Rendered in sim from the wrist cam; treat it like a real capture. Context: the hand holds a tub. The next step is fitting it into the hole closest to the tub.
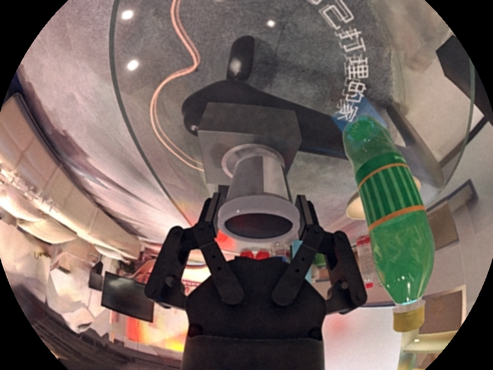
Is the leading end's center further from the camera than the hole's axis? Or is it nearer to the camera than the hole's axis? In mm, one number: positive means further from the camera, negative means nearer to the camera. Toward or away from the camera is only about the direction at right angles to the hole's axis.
-4

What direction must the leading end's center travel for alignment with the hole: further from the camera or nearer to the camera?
Further

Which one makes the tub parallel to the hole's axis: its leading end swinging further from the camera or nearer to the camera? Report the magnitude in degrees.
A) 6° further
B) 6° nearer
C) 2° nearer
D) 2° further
B

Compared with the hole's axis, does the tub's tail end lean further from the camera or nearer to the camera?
Nearer

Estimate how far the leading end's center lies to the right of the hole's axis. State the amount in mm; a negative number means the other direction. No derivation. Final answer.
+7

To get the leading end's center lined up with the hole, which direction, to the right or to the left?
Left

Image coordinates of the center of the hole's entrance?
(253, 166)

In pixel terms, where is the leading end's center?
(259, 169)

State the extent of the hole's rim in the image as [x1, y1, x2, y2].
[226, 147, 280, 181]

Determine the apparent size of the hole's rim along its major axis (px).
54 px

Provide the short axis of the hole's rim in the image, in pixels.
34 px

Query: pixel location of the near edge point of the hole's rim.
(252, 147)

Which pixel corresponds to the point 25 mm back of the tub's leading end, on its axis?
(259, 188)

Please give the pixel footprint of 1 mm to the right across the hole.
0.9

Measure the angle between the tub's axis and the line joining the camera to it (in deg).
47°

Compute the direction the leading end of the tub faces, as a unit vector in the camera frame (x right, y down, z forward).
[0.06, -0.79, 0.61]

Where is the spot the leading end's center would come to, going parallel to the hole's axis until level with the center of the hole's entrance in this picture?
(259, 164)

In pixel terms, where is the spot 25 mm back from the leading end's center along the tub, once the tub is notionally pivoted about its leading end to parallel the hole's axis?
(259, 189)
